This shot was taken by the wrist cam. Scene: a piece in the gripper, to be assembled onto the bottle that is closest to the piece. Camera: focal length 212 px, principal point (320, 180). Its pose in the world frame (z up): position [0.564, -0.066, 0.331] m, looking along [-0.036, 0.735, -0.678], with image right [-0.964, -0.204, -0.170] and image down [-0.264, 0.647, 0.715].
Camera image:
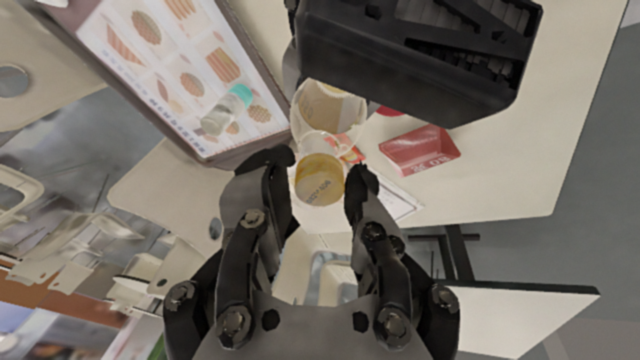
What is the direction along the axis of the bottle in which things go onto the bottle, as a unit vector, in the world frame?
[0.00, 0.00, -1.00]

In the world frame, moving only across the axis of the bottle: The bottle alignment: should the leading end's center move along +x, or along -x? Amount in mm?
4 mm +x

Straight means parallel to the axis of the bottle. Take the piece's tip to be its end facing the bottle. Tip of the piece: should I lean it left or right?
Right.

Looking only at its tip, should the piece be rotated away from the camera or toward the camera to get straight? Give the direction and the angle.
Toward the camera, 3.4°

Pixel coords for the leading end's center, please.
(319, 171)

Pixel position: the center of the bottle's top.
(315, 164)

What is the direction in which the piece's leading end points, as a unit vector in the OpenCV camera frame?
[0.00, -0.71, 0.71]

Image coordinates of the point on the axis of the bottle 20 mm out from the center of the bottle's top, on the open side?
(308, 188)

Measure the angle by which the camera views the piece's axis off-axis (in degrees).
42.7

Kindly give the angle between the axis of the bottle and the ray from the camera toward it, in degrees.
43.7

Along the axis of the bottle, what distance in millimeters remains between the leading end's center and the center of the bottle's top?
5 mm

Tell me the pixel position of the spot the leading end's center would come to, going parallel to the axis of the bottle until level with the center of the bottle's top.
(320, 166)
